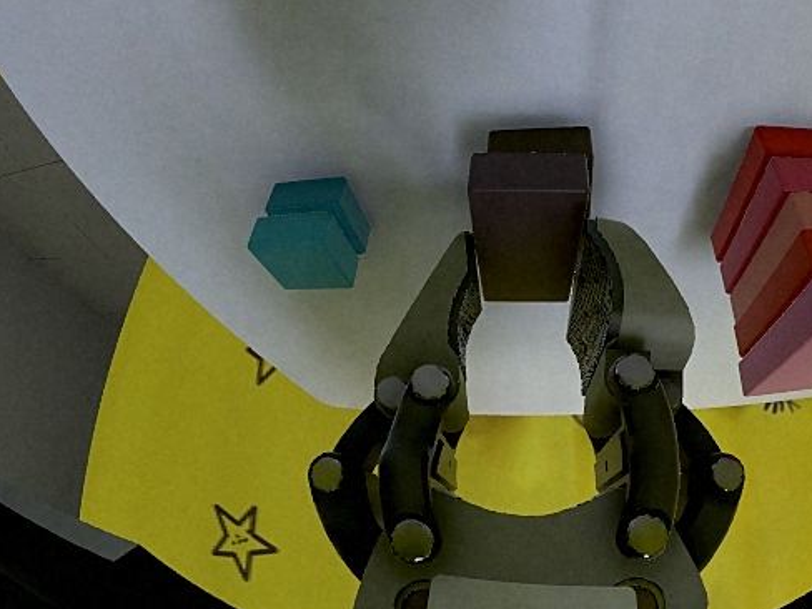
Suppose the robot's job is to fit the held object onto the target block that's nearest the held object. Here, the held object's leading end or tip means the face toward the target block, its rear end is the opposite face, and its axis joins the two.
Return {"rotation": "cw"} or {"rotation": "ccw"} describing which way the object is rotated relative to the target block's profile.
{"rotation": "cw"}
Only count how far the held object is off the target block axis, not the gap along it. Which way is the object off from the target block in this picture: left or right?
left
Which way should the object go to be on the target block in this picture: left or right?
right
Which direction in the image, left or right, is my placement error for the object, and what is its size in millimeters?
Left, 5 mm
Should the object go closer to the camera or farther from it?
Farther
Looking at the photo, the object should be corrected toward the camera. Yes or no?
No
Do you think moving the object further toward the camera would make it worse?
Yes
